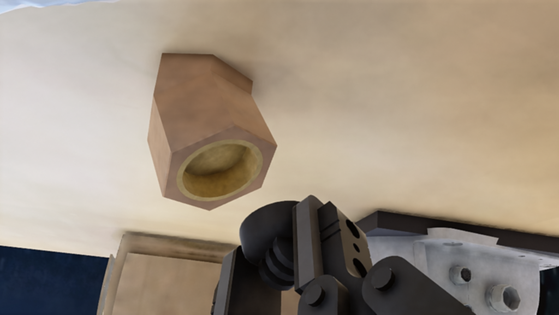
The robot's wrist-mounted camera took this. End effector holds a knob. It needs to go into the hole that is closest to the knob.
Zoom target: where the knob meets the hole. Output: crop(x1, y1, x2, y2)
crop(80, 55, 340, 315)
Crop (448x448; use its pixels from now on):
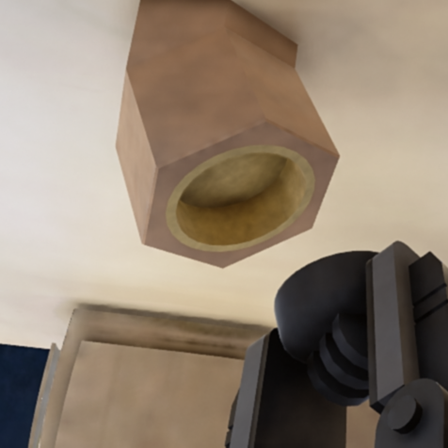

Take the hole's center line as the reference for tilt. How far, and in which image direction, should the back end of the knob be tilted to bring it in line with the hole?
7° to the right

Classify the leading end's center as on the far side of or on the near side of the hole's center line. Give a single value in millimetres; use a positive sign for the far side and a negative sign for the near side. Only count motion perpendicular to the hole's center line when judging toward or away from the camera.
-6

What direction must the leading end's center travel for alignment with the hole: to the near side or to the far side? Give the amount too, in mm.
far side, 6 mm

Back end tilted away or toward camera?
toward

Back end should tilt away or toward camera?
away
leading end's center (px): (339, 290)
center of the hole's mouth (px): (242, 201)
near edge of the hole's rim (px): (223, 160)
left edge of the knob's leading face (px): (274, 311)
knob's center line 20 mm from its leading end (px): (366, 381)
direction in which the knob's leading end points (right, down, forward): [-0.24, -0.73, 0.64]
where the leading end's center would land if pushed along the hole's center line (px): (283, 165)
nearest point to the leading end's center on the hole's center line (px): (292, 329)
